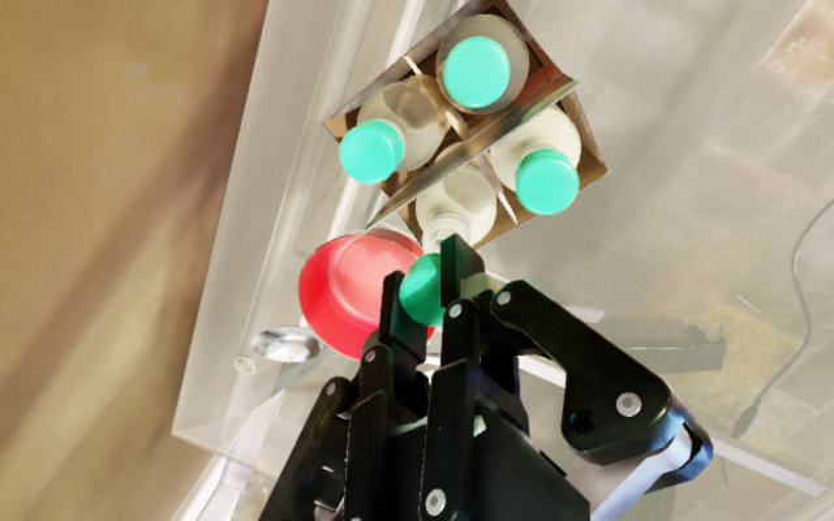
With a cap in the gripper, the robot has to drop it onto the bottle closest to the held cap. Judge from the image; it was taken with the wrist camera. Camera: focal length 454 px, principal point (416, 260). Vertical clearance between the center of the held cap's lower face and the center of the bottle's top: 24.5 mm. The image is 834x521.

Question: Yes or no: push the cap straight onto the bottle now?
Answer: No. Swing the cap's rear end 4 degrees to the right, pivoting on its leading end. Then guide it straight on.
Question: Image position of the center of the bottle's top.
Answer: (443, 255)
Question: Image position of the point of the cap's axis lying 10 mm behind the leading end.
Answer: (433, 291)
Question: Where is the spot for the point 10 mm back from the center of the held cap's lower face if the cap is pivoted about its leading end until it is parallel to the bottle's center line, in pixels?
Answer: (435, 291)
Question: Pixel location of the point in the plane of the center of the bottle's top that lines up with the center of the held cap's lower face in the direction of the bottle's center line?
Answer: (444, 255)
